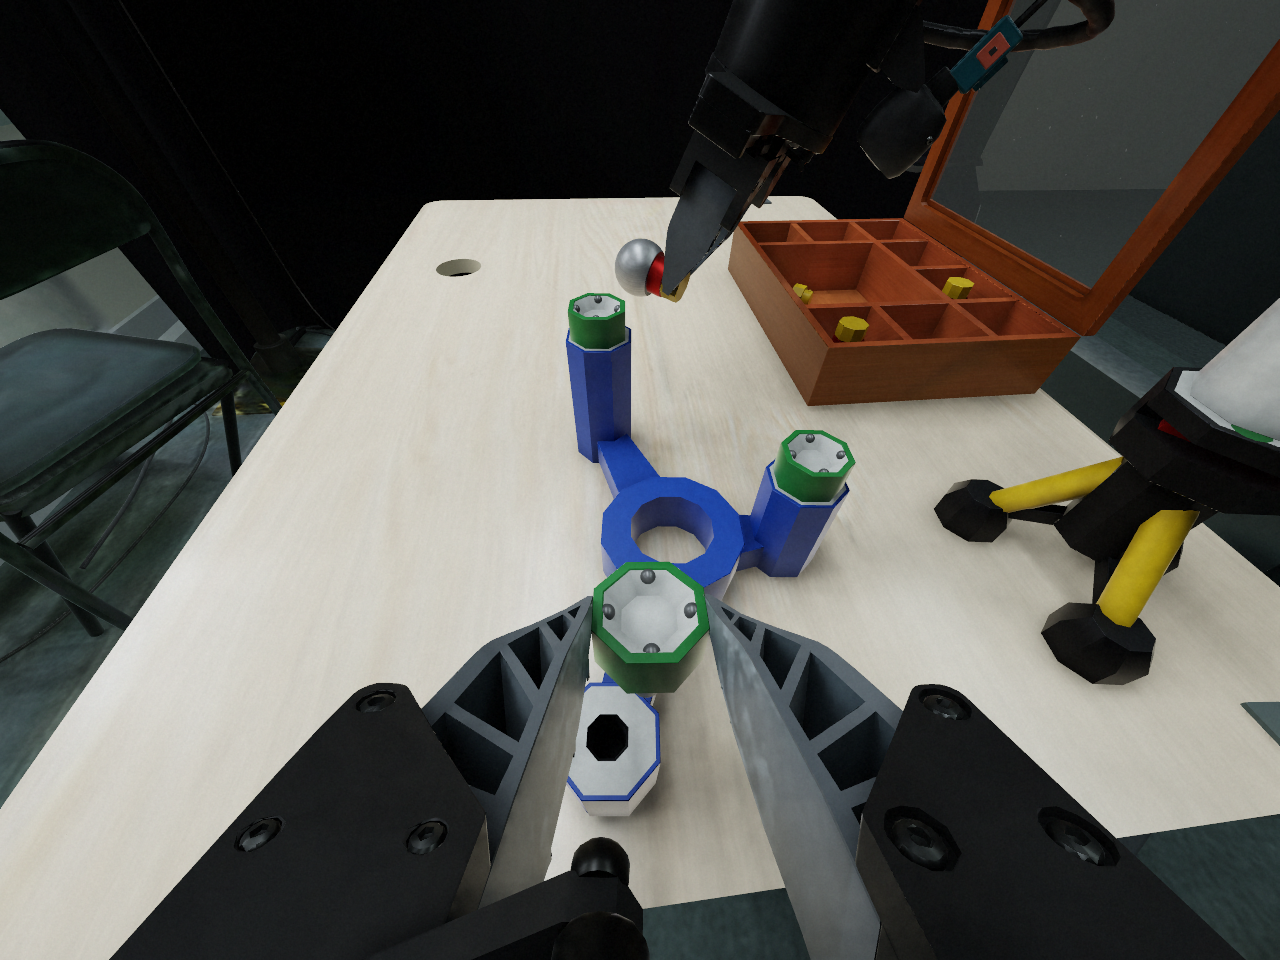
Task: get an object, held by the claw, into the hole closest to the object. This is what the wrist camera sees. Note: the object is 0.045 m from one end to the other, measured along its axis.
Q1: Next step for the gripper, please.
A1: Tilt the object's upper end 5 degrees toward the bottom of the picture, pivoting on its bottom. Move the object 12.8 mm to the left and 11.5 mm toward the bottom of the picture. Then slide it straight in.
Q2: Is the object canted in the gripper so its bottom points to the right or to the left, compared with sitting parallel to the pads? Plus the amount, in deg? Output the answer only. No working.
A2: 0 degrees
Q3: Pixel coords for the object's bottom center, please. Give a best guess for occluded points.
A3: (646, 682)
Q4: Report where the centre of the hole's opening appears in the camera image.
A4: (607, 737)
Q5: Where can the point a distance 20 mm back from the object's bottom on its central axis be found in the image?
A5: (647, 653)
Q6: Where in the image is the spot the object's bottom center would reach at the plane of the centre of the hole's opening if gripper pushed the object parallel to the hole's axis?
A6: (644, 701)
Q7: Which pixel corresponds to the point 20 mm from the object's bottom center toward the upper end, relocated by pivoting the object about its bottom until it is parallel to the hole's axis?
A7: (647, 659)
